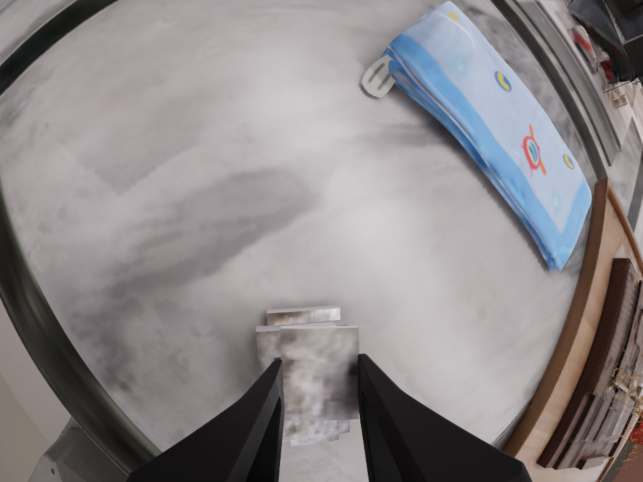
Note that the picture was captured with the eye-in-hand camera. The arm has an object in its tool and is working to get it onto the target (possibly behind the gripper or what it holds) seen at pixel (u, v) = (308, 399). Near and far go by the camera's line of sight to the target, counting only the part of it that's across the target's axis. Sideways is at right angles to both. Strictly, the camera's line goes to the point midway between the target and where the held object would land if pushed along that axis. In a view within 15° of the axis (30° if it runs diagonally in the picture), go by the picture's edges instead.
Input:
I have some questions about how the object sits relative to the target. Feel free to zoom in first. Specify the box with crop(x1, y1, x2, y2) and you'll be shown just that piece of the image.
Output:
crop(160, 112, 530, 482)
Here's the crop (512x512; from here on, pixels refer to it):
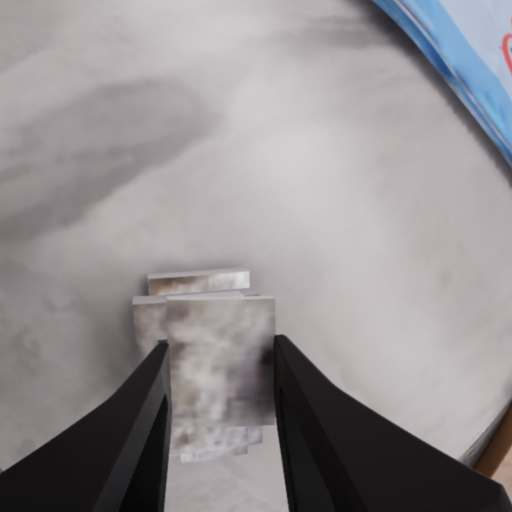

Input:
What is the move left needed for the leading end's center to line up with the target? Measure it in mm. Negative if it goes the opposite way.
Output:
10.3

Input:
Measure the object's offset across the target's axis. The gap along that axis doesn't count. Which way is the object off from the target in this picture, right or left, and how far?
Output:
Right, 10.3 mm

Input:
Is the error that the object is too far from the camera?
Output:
No

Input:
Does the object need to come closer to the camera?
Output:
No.

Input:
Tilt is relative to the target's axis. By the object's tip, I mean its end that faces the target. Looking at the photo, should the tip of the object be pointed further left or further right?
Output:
It should be pointed further left.

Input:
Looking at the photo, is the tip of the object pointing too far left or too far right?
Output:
It's pointing too far right.

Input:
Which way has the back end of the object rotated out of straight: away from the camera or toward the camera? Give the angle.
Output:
Toward the camera, 13°

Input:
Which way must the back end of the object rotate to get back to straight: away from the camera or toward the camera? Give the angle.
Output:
Away from the camera, 13°

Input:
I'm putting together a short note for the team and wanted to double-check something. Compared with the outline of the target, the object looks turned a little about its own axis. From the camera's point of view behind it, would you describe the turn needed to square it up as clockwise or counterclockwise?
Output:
Counterclockwise

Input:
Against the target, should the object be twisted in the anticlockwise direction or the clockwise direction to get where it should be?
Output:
anticlockwise

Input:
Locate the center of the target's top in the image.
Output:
(205,398)

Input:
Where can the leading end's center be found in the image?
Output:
(221,358)

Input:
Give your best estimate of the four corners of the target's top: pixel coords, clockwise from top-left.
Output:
(156,339), (245,331), (248,444), (169,455)

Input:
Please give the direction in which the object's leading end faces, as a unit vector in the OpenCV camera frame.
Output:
[0.00, 0.19, 0.98]

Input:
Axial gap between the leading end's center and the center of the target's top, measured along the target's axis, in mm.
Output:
26.4 mm

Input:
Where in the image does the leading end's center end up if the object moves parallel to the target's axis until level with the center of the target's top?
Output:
(206,330)

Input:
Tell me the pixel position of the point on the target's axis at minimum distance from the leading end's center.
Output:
(220,435)

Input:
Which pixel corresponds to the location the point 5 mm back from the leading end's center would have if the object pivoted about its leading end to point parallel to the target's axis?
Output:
(225,365)

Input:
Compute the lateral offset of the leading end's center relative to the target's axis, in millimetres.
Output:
28.3
